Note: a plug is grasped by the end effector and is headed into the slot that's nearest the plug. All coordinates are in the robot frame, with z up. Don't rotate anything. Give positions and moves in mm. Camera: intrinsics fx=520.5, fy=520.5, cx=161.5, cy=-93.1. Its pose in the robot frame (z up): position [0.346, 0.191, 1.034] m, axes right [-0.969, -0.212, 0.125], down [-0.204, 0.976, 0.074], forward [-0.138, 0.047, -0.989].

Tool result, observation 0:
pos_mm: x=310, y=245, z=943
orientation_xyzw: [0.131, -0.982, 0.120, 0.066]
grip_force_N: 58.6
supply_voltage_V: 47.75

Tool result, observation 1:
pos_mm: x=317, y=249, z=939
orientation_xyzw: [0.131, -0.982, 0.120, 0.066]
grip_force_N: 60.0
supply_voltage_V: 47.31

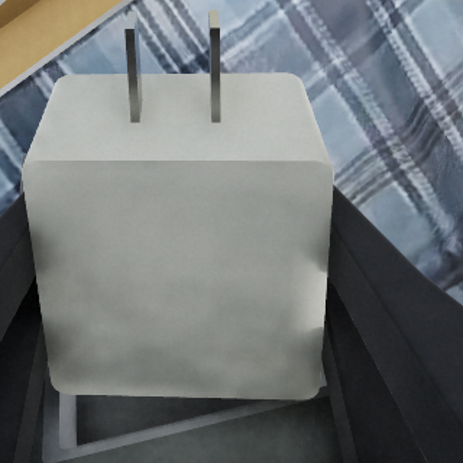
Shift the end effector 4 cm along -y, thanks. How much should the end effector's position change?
x=0, y=-40, z=0
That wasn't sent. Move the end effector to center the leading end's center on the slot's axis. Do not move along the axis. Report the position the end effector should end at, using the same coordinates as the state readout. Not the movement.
x=317, y=249, z=939
